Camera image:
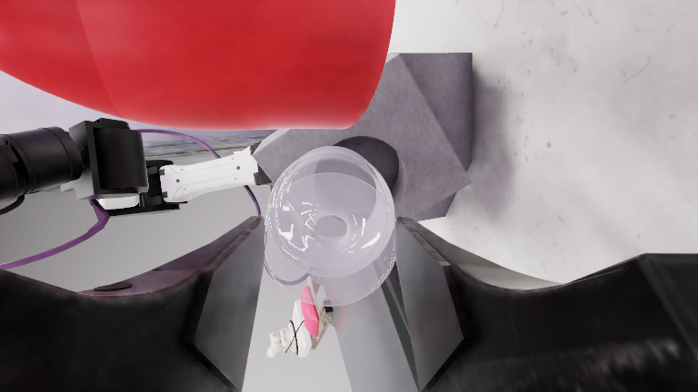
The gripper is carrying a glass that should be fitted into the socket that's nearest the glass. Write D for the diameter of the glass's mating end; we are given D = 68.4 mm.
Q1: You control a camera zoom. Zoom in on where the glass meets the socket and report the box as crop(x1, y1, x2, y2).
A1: crop(140, 102, 430, 392)
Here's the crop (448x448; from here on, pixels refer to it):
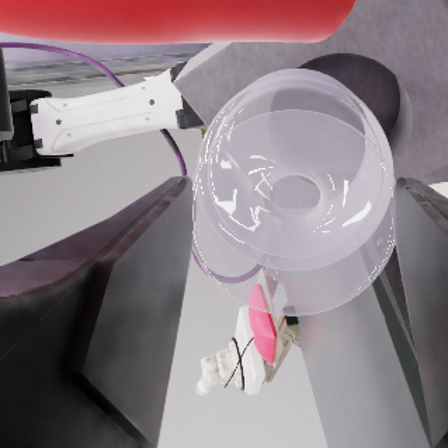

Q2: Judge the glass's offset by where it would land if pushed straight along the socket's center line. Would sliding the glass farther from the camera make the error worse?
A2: No

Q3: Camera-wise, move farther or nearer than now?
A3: Farther

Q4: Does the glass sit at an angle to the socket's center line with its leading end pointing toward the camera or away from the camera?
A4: Away

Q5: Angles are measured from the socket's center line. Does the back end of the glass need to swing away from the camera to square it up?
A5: Yes

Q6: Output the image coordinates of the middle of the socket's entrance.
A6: [340, 124]

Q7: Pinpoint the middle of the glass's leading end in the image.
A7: [297, 142]

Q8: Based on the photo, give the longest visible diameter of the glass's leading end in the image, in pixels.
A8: 148 px

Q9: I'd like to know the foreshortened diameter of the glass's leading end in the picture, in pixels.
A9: 144 px

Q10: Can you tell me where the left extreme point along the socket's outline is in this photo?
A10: [269, 134]

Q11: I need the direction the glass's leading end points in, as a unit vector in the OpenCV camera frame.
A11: [-0.04, -0.18, 0.98]

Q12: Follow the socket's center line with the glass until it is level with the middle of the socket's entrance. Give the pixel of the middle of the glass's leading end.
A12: [296, 123]

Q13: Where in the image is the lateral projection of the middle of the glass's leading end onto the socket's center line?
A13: [345, 144]
